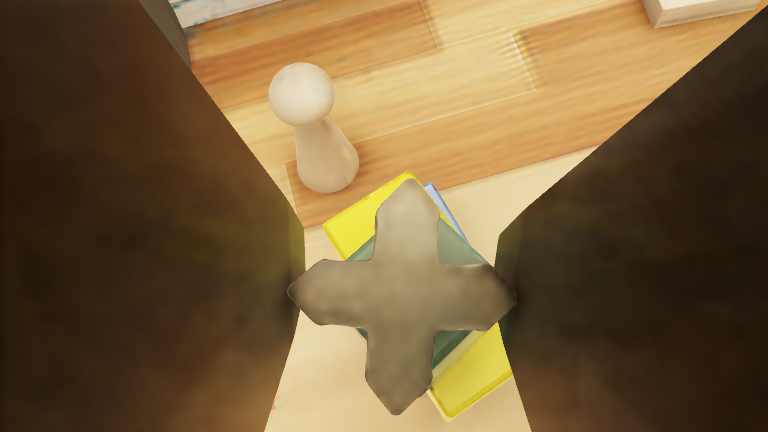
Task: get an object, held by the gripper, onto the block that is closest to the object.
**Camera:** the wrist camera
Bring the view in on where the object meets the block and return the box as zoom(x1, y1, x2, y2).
zoom(270, 2, 700, 432)
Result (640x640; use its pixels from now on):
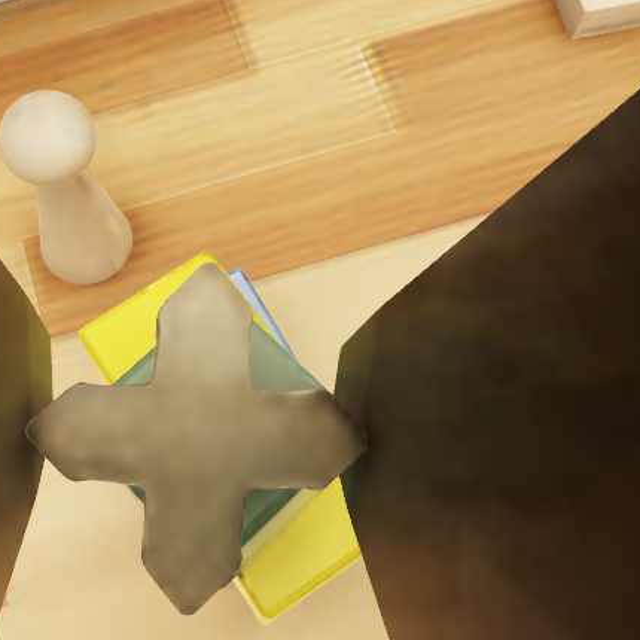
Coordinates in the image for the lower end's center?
(187, 429)
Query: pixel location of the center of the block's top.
(215, 422)
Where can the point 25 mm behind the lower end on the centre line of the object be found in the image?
(197, 435)
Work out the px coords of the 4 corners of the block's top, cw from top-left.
(67, 420), (219, 284), (367, 423), (210, 577)
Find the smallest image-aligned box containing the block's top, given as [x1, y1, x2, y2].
[67, 284, 367, 577]
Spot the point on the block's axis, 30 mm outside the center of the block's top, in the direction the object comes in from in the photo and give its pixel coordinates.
(207, 352)
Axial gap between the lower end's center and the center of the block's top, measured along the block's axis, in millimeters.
Can't tell exactly from nearly end-on: about 3 to 17 mm. A side view would help.
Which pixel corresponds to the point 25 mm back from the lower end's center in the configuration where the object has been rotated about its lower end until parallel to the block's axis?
(172, 367)
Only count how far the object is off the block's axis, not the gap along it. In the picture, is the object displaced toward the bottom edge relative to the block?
Yes
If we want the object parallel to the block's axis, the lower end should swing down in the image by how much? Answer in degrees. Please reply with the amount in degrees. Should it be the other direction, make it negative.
15
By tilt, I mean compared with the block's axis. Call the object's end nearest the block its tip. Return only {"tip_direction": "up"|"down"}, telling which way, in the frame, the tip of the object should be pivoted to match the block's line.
{"tip_direction": "down"}
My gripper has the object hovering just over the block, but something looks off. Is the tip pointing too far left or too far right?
Too far left.
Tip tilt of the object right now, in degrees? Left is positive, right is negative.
+5°
